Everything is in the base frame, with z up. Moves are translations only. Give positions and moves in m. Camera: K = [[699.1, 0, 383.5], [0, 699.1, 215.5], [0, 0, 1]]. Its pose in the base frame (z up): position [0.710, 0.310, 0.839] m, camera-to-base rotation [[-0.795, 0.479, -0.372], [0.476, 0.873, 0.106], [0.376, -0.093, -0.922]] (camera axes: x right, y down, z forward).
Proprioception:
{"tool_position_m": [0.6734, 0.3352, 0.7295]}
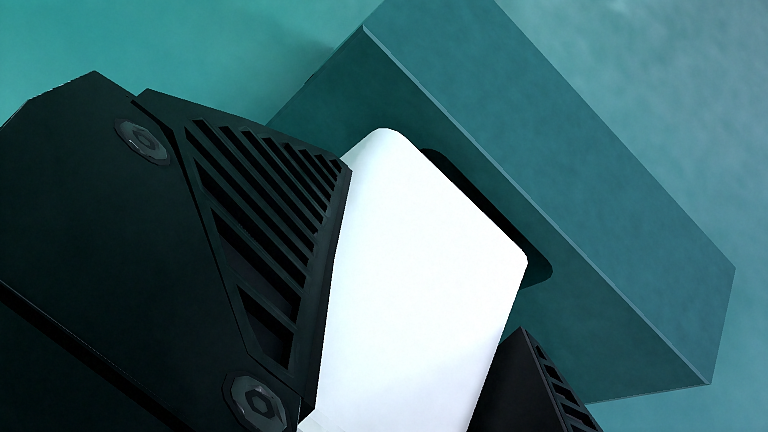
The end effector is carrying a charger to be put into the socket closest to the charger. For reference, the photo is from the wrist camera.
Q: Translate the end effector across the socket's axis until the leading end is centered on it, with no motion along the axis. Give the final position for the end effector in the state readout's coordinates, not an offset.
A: [0.6736, 0.3493, 0.7164]
